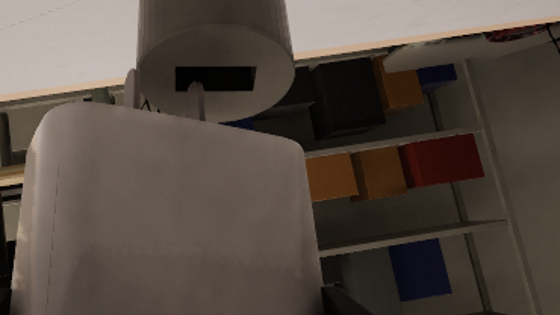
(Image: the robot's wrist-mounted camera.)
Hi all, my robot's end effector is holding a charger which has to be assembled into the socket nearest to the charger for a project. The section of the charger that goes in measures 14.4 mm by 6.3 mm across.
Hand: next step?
Tilt the charger's back end 5 degrees nearer to the camera, pivoting on its leading end. Twist it 23 degrees anticlockwise, as seen from its back end. Move the charger 10.4 mm to the right and 6.9 mm further from the camera. Then guide it straight in.
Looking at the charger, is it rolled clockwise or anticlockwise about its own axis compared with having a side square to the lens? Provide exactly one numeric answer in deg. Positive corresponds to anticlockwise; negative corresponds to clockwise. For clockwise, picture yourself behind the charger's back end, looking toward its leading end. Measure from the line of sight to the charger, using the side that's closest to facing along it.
-22
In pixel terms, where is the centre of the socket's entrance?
x=214, y=79
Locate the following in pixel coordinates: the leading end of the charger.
x=163, y=77
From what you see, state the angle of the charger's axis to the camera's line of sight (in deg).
57
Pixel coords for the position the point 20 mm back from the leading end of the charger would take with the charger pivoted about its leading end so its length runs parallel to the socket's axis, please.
x=162, y=166
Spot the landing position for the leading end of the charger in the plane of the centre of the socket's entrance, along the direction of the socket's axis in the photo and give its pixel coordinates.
x=163, y=59
